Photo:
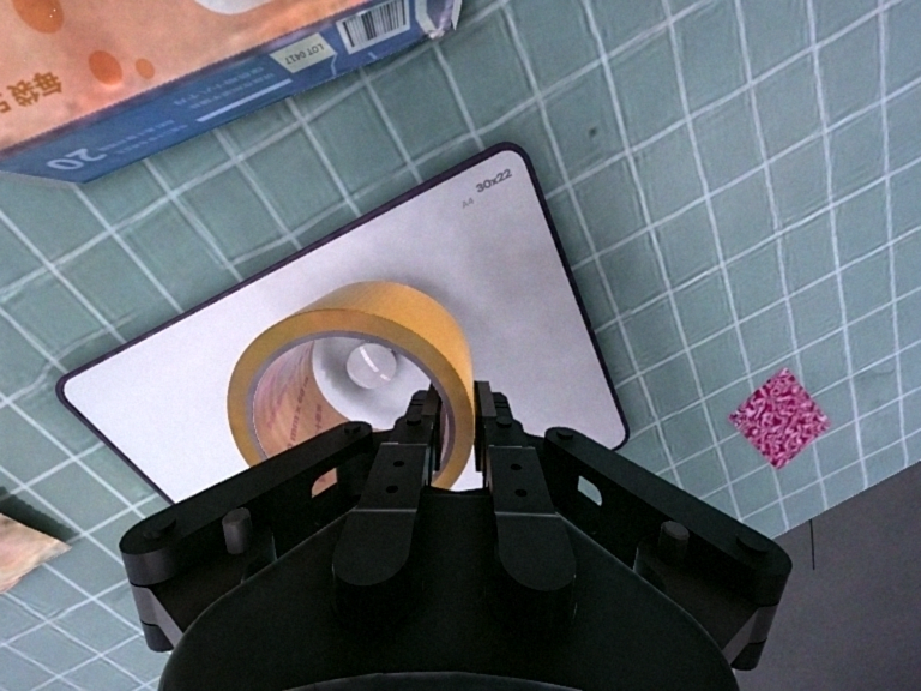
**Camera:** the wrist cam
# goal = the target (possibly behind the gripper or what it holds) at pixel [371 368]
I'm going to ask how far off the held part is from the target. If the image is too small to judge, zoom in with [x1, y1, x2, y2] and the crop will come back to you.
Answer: [220, 170, 510, 460]
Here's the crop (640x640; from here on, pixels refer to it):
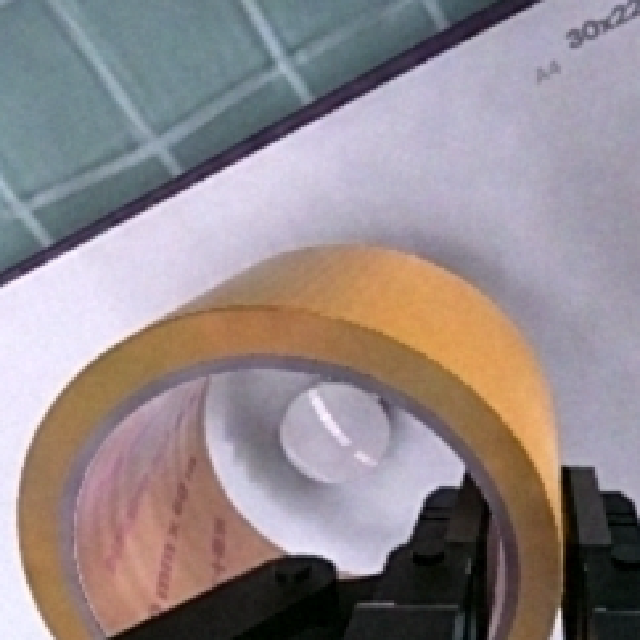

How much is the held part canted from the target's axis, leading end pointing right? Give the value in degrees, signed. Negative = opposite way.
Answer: 7

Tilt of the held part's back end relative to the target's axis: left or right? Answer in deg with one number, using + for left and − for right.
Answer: 7

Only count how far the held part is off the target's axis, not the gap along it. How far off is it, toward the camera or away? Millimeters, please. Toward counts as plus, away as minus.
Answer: +10 mm

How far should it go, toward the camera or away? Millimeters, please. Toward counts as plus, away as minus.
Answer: -10 mm

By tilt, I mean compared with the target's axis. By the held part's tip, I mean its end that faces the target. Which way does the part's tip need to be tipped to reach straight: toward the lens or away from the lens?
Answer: Away from the lens, by 4°.

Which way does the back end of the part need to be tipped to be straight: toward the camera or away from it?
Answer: The back end needs to be tipped toward the camera.
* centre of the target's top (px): (334, 438)
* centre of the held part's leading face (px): (360, 440)
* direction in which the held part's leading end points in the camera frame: [0.01, -0.35, 0.94]
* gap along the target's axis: 20 mm
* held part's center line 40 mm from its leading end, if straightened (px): (344, 520)
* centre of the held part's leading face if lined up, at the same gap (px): (325, 470)
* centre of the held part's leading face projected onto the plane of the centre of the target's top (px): (366, 411)
